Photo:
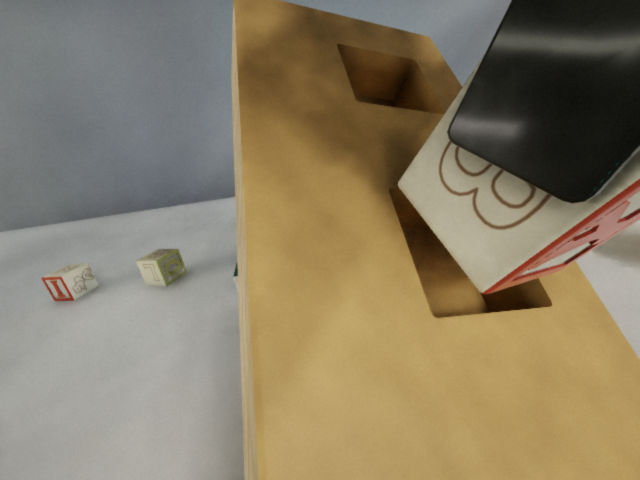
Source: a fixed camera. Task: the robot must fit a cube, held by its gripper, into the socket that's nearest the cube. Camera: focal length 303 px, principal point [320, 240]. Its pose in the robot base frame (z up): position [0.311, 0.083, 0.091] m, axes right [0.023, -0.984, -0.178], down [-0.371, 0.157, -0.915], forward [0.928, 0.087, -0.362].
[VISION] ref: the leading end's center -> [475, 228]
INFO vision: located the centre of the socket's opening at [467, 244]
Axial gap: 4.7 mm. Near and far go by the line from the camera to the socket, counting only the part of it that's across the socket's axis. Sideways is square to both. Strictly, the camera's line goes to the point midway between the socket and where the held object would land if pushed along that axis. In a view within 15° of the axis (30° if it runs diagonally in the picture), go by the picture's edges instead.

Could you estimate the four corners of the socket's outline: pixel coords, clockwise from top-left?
[387, 187], [490, 193], [554, 306], [433, 318]

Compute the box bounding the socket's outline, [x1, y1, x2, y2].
[387, 187, 554, 318]

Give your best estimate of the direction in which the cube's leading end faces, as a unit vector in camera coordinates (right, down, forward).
[-0.35, 0.64, 0.69]

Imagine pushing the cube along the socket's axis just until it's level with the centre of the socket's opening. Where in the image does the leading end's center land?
[462, 239]

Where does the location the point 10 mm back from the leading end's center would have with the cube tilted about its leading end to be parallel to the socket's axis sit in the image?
[509, 201]

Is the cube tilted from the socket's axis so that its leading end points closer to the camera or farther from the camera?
closer

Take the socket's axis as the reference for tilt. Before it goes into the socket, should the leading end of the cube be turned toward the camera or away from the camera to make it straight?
away

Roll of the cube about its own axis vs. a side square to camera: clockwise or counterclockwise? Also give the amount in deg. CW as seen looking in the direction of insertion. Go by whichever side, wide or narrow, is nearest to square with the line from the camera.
20 degrees clockwise

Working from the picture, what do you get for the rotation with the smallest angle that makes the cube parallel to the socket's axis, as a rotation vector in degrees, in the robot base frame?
[-3, -9, -7]

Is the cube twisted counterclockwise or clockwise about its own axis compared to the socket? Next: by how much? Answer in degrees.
12 degrees counterclockwise

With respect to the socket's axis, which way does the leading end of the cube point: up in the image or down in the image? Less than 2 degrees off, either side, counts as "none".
down

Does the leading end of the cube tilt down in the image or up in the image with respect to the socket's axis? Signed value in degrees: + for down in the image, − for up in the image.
5

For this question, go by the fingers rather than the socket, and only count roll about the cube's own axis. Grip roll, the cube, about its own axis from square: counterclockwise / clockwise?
clockwise

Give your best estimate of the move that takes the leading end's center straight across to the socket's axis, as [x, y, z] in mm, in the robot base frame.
[-0.8, -0.8, -1.1]
